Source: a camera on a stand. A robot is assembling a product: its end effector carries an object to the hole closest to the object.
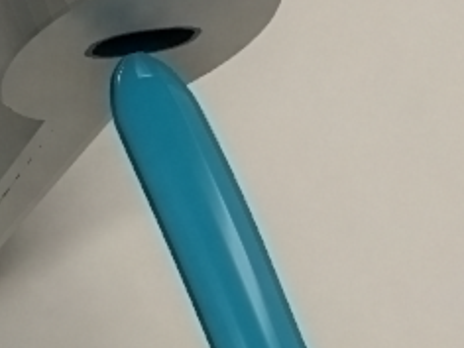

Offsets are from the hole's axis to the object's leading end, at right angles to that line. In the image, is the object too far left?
Yes
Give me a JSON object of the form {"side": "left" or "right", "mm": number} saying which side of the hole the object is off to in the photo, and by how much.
{"side": "left", "mm": 1.9}
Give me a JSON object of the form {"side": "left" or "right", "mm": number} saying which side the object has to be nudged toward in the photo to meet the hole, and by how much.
{"side": "right", "mm": 1.9}
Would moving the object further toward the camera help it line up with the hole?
No
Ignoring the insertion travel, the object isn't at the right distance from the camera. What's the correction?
Move it farther from the camera.
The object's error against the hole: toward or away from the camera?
Toward
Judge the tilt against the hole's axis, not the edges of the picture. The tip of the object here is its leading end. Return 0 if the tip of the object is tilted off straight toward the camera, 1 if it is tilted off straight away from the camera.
0
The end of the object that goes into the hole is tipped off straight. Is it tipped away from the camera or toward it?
toward
